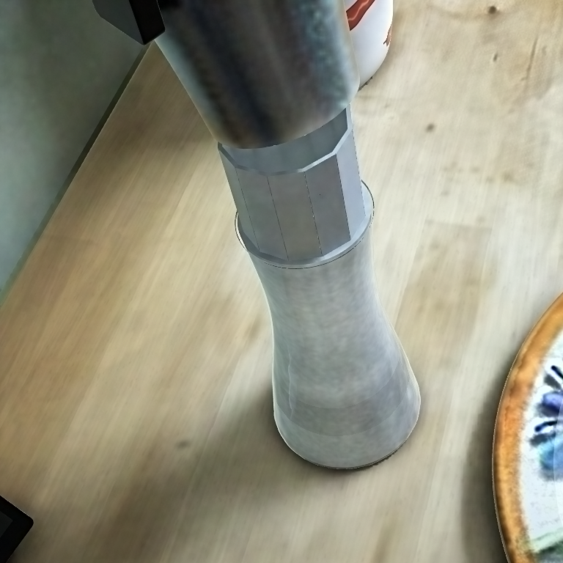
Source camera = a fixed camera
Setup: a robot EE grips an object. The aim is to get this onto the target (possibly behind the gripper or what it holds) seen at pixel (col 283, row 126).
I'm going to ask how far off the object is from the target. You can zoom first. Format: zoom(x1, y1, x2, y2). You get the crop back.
zoom(160, 0, 460, 300)
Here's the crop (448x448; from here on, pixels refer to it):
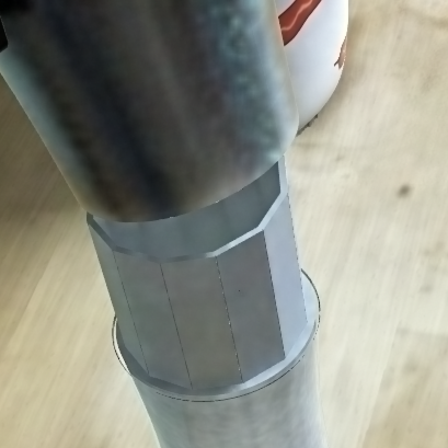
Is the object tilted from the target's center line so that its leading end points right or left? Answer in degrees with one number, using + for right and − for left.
8
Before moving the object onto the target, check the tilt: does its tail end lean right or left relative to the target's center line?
Left
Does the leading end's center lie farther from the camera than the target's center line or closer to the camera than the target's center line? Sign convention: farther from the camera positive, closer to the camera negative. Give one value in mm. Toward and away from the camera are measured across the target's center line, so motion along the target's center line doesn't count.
2.7
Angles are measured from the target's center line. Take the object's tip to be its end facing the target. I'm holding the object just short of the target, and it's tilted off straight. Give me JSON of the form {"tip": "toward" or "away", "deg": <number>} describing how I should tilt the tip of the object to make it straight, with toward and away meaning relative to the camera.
{"tip": "away", "deg": 12}
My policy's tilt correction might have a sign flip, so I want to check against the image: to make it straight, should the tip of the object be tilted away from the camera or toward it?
The tip should be tilted away from the camera.
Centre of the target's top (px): [185, 188]
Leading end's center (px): [184, 151]
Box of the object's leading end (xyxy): [74, 85, 299, 223]
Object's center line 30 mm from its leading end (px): [133, 17]
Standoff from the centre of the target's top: 7.3 mm
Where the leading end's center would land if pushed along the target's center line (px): [190, 178]
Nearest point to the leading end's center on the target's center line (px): [179, 161]
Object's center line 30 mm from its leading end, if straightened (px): [157, 27]
